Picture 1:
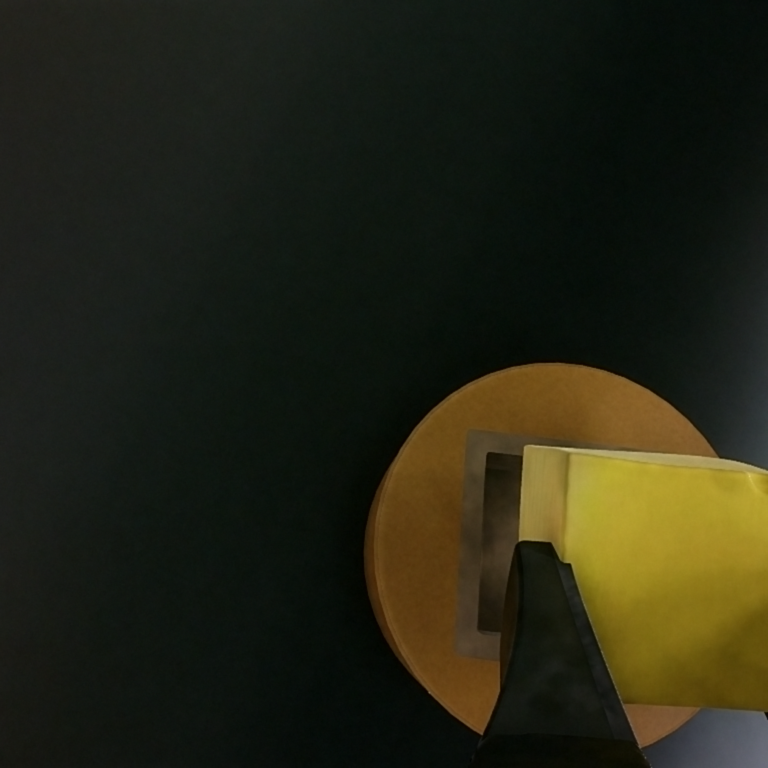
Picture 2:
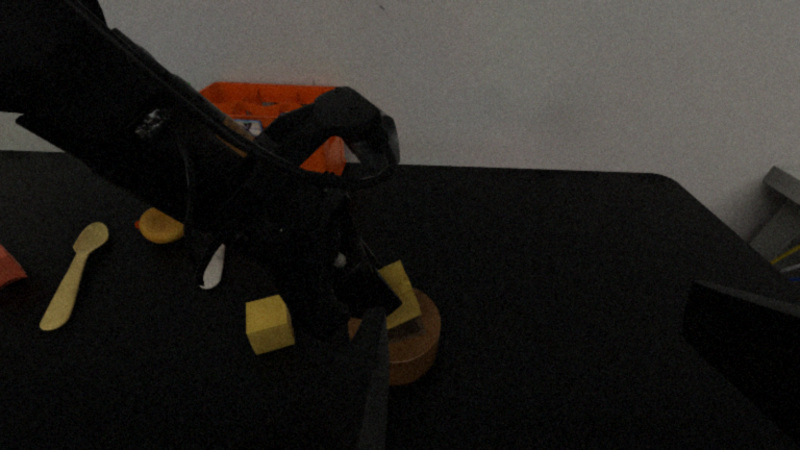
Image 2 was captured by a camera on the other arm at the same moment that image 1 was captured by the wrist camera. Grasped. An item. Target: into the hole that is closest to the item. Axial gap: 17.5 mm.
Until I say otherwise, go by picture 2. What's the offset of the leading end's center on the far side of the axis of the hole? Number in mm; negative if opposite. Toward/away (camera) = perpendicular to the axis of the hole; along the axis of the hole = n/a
-1.9

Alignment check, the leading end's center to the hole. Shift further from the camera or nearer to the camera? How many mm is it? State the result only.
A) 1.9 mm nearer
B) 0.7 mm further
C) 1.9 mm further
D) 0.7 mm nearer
C

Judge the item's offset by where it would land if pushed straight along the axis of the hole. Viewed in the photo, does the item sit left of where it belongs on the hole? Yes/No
No

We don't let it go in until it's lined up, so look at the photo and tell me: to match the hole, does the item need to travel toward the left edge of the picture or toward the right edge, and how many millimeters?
Toward the left edge, 1.2 mm

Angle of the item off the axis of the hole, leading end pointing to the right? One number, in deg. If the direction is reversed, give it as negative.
+14.3

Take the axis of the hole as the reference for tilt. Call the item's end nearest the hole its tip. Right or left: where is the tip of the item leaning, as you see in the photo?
right

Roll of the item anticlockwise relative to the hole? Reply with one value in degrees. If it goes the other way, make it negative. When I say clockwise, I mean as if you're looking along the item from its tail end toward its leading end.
+1.8

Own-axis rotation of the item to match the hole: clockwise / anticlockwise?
clockwise
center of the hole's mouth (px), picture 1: (567, 548)
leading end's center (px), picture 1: (609, 542)
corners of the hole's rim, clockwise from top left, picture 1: (485, 452), (651, 467), (653, 649), (477, 635)
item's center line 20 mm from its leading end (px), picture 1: (645, 565)
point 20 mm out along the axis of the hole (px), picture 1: (602, 544)
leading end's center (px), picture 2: (396, 308)
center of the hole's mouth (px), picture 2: (394, 319)
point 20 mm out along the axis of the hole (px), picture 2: (394, 304)
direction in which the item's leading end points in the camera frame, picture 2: [0.23, 0.76, 0.61]
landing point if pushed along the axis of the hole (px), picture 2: (395, 320)
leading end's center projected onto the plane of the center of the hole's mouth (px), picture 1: (578, 546)
